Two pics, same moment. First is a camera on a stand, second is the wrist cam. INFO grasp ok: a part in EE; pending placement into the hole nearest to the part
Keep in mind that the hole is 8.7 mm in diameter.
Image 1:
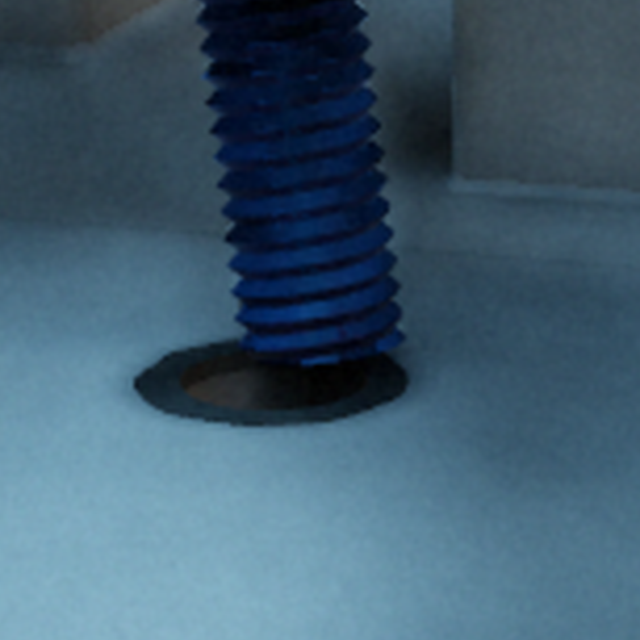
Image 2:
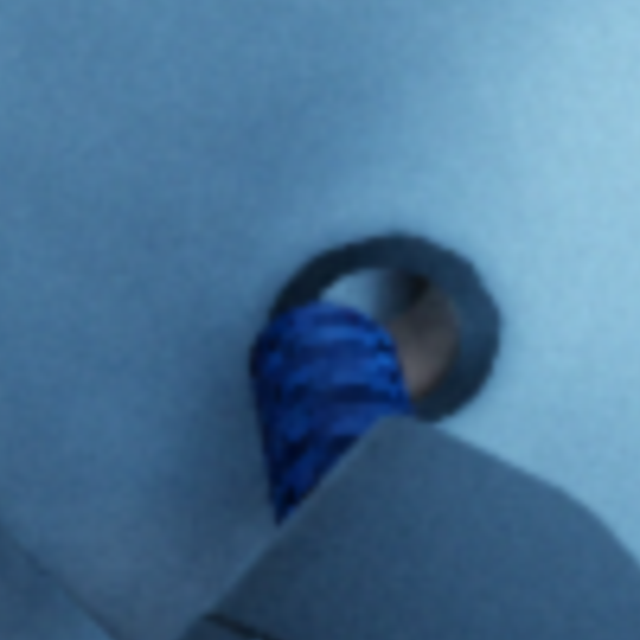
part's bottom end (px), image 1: [323, 347]
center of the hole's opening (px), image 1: [273, 379]
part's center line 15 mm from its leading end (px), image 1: [283, 29]
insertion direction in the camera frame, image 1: [-0.01, 0.92, 0.39]
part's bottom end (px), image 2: [322, 361]
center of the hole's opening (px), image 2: [380, 341]
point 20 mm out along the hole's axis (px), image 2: [434, 545]
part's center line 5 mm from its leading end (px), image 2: [335, 418]
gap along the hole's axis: 0.0008 m
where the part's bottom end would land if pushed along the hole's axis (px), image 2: [321, 353]
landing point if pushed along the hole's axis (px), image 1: [323, 364]

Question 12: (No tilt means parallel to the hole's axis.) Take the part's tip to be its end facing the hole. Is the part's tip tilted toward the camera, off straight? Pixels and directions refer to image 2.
Yes.
